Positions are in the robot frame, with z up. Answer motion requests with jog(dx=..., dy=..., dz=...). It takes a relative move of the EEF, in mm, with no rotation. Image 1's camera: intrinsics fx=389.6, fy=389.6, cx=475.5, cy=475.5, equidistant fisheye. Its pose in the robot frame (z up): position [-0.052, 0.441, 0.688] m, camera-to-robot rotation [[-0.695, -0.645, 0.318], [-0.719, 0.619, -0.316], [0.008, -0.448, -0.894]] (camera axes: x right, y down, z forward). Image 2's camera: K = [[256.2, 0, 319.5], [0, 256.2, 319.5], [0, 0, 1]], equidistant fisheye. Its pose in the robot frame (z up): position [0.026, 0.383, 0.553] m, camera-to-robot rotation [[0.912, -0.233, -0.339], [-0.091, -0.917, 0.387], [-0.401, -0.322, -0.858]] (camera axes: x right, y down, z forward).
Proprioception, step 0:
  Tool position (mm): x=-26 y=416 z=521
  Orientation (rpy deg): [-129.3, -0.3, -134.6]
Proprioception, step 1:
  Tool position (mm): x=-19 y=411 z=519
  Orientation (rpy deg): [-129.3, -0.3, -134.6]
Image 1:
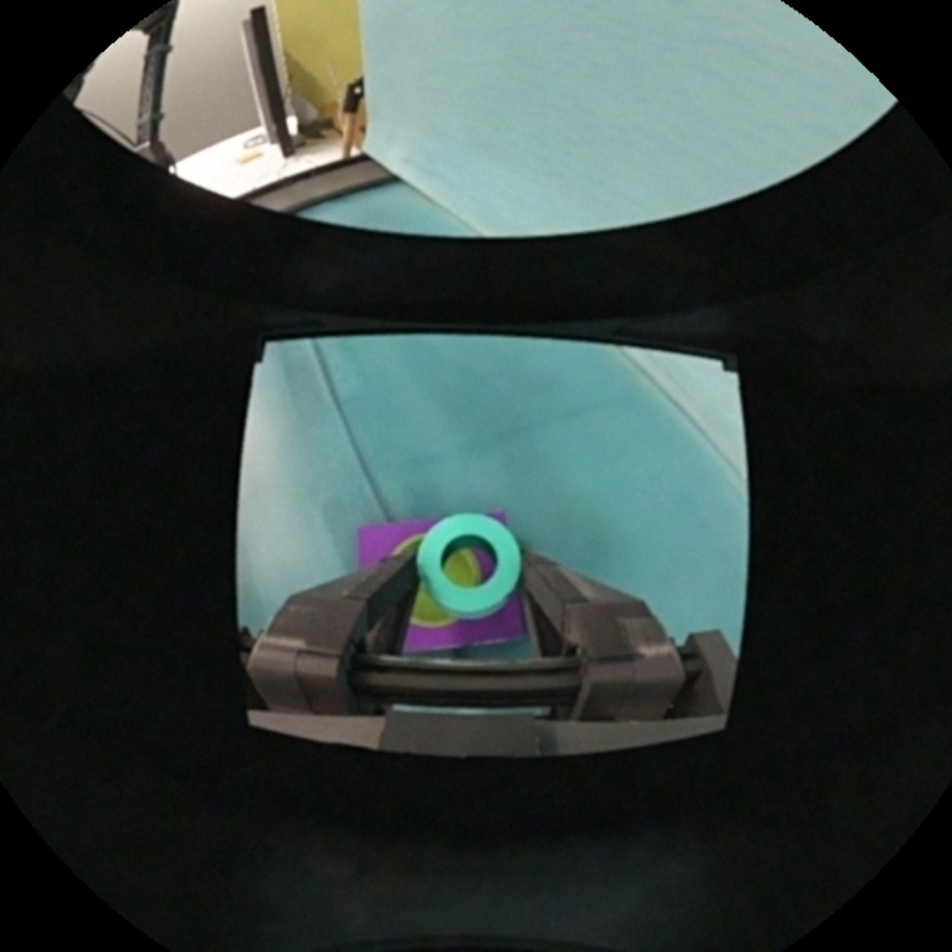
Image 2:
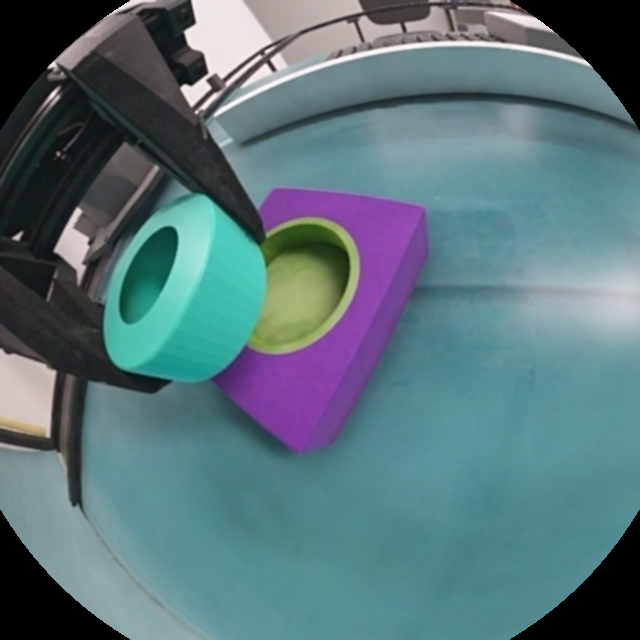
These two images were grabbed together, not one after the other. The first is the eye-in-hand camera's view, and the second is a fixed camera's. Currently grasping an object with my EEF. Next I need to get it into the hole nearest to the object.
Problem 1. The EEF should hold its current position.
jog(dx=0, dy=0, dz=0)
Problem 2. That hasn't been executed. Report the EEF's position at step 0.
x=-26 y=416 z=521
